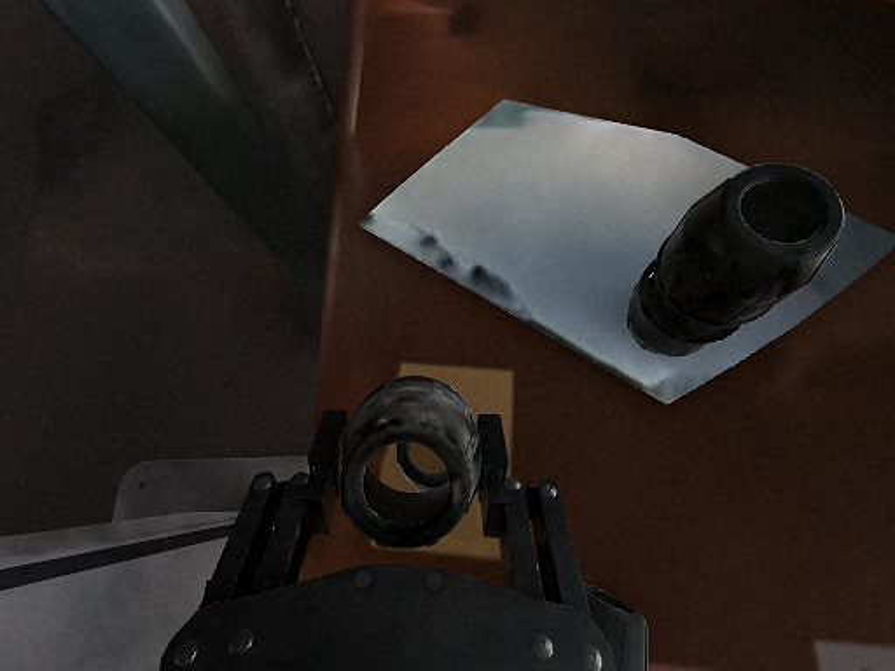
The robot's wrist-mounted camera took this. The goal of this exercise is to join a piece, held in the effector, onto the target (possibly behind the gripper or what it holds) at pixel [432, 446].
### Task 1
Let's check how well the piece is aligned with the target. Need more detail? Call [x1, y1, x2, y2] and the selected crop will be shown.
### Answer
[310, 330, 530, 550]
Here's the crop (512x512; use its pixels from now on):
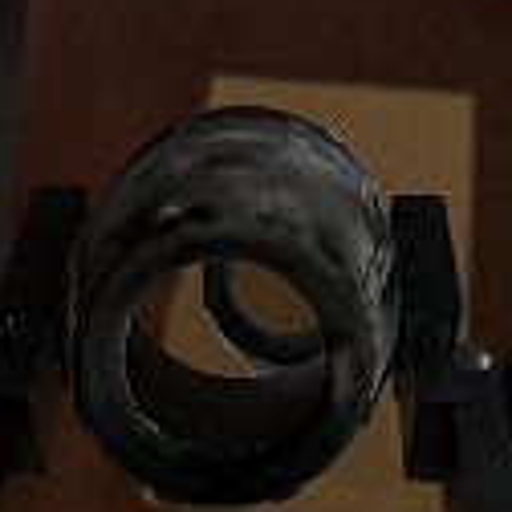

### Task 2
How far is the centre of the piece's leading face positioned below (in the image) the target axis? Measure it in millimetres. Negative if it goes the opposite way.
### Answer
-0.8

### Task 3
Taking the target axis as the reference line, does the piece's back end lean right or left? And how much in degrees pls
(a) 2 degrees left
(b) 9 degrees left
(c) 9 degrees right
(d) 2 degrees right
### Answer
c

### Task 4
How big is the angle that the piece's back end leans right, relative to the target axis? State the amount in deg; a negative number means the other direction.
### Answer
9

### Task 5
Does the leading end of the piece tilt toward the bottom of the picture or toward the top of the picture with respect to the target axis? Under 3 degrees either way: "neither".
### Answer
Up
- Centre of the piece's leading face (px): [244, 252]
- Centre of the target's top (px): [287, 271]
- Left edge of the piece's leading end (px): [95, 260]
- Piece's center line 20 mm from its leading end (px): [237, 292]
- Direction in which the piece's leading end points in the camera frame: [-0.02, -0.04, 1.00]

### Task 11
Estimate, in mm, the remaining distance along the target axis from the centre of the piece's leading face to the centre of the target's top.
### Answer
Can't tell exactly from nearly end-on: about 24 to 45 mm. A side view would help.
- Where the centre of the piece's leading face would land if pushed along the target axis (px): [287, 267]
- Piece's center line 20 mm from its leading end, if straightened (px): [215, 242]
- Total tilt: 21 degrees
